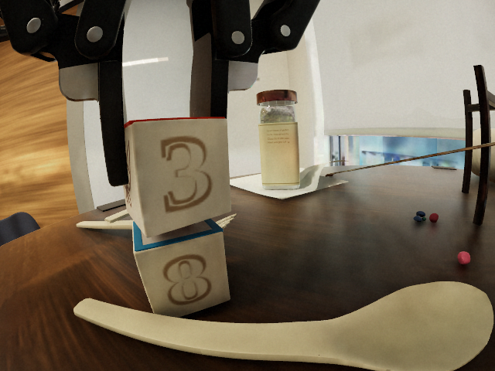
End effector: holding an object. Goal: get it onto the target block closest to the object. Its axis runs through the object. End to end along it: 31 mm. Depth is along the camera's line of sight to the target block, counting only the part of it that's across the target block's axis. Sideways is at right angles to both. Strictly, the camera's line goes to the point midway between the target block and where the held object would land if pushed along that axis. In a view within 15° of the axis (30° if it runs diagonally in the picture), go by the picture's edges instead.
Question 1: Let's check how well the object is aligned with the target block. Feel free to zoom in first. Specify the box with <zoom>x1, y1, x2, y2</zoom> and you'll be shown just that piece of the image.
<zoom>70, 40, 310, 280</zoom>
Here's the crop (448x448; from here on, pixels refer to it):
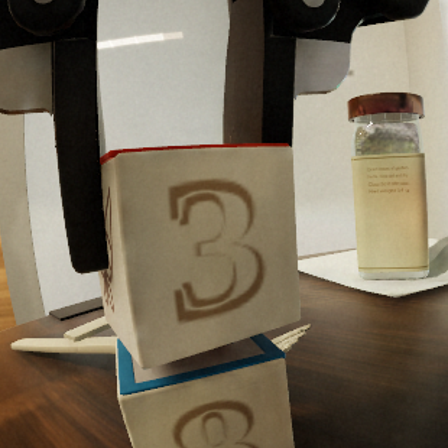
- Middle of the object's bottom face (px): (193, 322)
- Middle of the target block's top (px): (189, 345)
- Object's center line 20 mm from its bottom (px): (178, 213)
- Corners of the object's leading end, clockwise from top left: (105, 321), (226, 291), (303, 321), (142, 373)
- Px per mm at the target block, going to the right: 5.2
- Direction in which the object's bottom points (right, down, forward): [0.06, 0.97, 0.23]
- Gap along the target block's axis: 4.5 mm
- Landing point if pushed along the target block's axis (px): (197, 345)
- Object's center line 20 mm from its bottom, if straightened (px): (178, 213)

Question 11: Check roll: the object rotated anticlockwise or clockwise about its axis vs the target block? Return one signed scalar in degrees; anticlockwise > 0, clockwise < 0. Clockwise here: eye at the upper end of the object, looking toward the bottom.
+10.6

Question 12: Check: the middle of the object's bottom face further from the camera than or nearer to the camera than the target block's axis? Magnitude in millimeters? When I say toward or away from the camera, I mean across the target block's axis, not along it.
Nearer, 0.8 mm

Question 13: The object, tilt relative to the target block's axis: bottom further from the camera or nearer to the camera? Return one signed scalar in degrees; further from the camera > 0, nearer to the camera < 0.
+1.1

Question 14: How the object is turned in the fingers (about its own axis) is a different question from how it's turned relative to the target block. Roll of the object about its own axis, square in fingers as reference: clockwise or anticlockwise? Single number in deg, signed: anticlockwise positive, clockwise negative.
+10.1

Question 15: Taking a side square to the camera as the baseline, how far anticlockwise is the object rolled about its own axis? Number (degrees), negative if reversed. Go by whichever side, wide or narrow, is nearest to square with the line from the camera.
+19.2
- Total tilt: 1.1°
